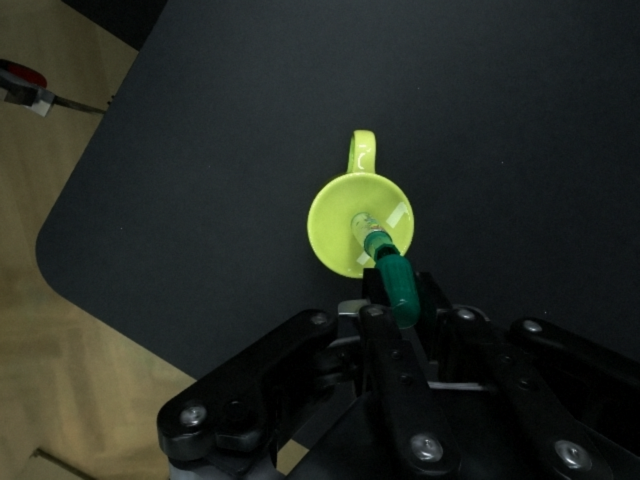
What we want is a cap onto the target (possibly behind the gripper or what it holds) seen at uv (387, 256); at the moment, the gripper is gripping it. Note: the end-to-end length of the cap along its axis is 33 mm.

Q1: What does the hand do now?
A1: Tilt the cap's rear end 19° up in the image, pivoting on its leading end. Move the cap 0.0014 m left and 0.0050 m up in the image. Then push it straight on.
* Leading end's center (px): x=391, y=270
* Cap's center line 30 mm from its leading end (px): x=401, y=312
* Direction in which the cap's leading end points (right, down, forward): [0.04, -0.49, 0.87]
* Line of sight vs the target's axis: 15°
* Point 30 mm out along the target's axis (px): x=399, y=272
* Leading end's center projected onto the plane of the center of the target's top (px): x=389, y=266
